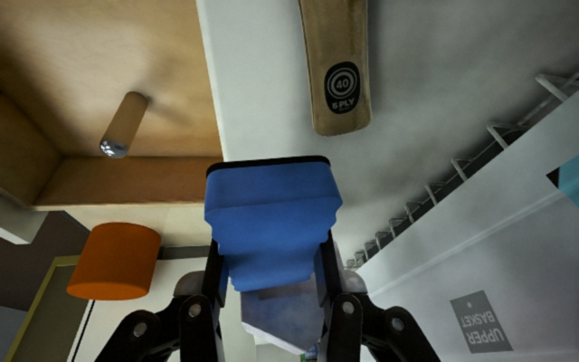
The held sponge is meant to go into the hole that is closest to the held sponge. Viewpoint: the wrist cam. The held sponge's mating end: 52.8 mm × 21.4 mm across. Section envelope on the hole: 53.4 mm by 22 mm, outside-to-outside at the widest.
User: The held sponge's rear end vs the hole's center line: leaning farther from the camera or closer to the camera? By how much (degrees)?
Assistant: 1° farther

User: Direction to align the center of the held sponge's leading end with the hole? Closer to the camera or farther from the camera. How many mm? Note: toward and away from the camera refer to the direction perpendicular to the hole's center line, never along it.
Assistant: 0.5 mm closer

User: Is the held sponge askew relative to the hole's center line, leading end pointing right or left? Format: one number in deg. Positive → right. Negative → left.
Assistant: 1

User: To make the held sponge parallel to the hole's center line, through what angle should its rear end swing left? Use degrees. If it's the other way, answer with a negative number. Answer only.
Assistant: -1

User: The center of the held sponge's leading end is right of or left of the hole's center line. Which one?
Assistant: Left

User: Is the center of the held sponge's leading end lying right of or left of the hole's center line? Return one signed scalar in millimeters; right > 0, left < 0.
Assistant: -16.4

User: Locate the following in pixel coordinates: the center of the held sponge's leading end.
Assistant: [272, 271]

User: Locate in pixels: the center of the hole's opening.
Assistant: [294, 277]

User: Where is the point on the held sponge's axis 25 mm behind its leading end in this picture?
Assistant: [272, 258]

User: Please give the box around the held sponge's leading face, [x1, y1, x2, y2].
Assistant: [239, 252, 306, 292]

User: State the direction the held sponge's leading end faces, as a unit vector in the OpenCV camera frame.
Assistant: [-0.06, 0.62, 0.78]

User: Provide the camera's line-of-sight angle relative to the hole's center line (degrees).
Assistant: 16

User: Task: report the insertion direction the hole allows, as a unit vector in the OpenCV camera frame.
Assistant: [-0.08, 0.60, 0.80]

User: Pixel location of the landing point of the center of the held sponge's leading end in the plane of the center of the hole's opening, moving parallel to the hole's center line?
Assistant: [272, 272]
